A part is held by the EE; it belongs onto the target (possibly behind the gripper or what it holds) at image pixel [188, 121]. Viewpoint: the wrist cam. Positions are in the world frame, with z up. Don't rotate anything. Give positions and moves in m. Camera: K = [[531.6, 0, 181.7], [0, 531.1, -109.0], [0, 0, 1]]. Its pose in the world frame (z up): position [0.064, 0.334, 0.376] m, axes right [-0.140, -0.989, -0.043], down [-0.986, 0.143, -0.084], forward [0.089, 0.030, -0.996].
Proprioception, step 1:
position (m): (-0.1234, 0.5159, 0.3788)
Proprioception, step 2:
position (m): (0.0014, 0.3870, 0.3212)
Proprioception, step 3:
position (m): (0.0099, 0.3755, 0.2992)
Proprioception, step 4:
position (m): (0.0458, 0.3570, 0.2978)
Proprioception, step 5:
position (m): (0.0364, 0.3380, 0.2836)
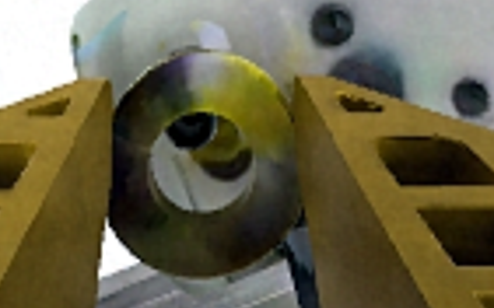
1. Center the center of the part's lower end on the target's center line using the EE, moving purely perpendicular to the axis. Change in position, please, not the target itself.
(0.0029, 0.0018, 0.0000)
